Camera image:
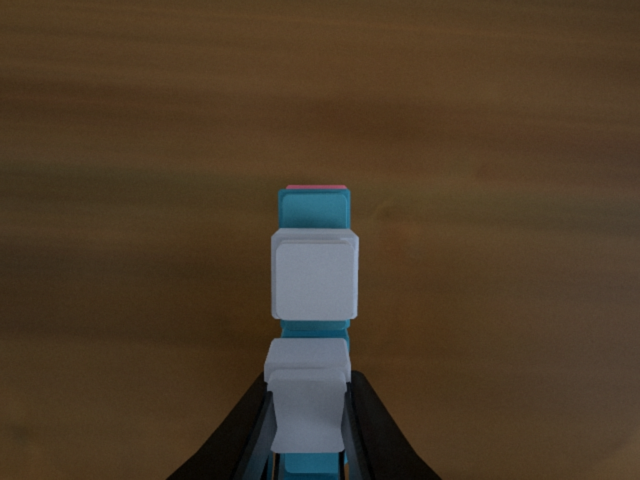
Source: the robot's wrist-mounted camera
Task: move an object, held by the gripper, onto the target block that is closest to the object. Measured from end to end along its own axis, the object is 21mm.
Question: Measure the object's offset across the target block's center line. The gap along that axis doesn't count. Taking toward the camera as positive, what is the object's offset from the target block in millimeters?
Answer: 12.3 mm
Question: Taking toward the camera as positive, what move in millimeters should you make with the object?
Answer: -12.3 mm
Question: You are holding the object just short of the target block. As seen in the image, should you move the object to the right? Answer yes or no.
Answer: Yes
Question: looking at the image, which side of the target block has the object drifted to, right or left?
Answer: left
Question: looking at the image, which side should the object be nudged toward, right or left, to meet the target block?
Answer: right
